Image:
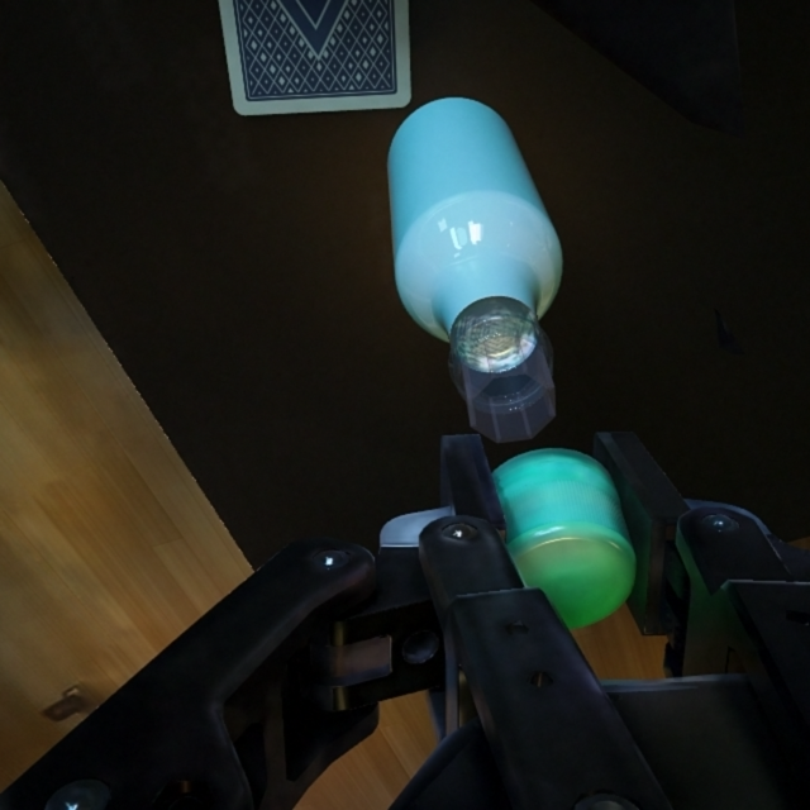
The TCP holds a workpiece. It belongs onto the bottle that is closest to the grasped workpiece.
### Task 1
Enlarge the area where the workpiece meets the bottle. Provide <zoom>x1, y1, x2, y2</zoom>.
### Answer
<zoom>310, 330, 710, 730</zoom>
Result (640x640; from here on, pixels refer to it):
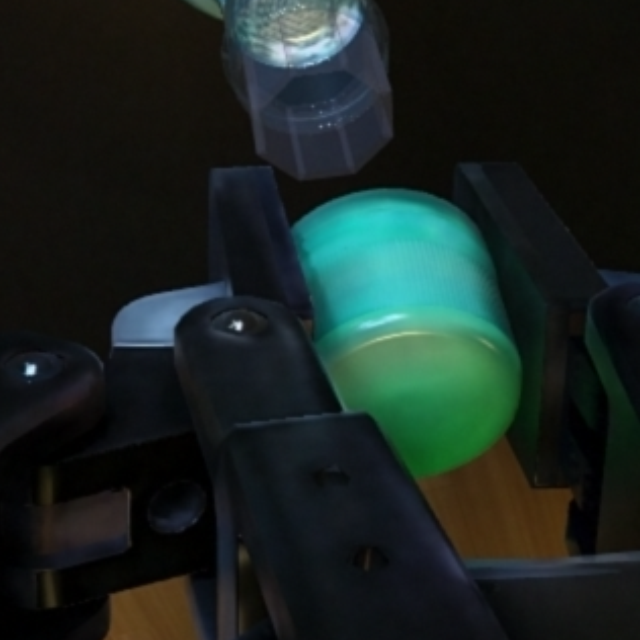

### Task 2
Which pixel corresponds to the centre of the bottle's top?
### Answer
[323, 122]

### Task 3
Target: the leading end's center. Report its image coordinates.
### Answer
[377, 275]

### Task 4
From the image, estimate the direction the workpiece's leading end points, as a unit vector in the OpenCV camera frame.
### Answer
[-0.03, -0.57, 0.82]

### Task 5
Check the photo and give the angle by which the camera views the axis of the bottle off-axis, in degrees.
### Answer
36

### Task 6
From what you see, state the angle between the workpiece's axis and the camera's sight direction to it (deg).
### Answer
42

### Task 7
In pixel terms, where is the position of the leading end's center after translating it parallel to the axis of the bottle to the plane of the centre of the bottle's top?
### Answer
[329, 89]

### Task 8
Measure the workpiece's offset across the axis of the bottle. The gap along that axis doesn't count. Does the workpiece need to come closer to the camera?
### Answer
No.

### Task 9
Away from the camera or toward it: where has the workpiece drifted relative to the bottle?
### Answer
Toward it

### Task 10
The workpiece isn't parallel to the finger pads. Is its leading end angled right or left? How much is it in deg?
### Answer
1° right

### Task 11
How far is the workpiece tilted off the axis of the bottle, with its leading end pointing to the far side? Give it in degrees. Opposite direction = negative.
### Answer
0

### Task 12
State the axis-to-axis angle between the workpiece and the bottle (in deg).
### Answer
1
